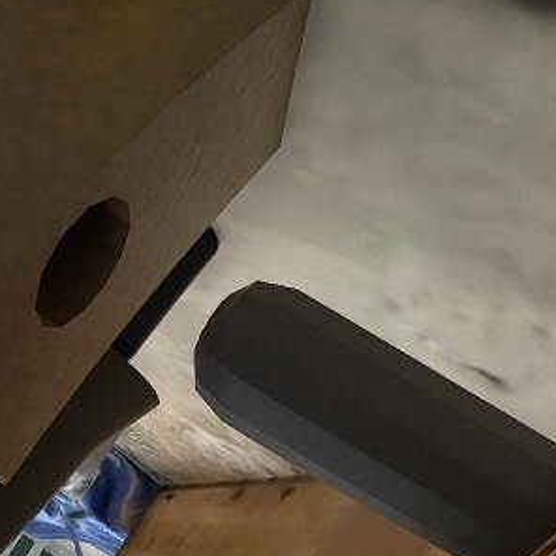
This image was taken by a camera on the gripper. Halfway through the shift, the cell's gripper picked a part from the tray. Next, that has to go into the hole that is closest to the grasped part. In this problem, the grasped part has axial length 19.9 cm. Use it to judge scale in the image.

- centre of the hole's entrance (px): (85, 263)
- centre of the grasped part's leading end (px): (213, 326)
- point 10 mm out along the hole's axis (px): (130, 293)
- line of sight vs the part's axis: 76°
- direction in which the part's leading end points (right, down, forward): [-0.86, -0.50, -0.03]
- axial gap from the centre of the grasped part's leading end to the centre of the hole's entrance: 26 mm
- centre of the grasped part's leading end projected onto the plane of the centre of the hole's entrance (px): (88, 247)
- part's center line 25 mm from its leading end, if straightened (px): (349, 409)
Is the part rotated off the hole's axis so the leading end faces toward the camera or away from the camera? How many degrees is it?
0°
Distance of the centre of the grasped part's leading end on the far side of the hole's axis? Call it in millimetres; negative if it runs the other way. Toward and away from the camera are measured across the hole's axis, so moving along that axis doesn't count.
-2
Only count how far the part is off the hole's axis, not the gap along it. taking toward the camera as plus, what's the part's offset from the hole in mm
+2 mm
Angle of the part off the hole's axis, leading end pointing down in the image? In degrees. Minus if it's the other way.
1
